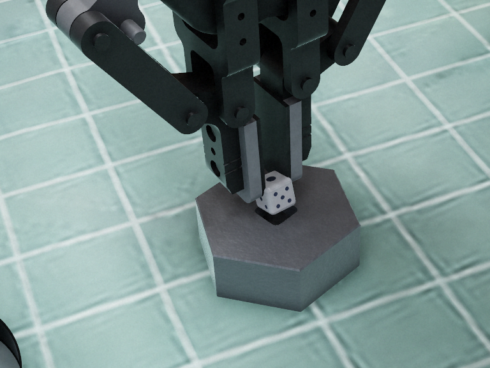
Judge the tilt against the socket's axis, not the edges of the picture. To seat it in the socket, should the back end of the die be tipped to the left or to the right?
right
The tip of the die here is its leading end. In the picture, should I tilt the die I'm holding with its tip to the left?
Yes
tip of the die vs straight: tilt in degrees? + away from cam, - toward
-13.8°
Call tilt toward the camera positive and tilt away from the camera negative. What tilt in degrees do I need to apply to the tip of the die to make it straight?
-13.8°
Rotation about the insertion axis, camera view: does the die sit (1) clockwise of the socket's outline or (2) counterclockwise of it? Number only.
1
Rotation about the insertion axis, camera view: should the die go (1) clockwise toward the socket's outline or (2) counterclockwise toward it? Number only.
2
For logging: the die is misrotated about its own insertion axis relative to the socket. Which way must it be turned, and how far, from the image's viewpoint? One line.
counterclockwise 9.7 degrees
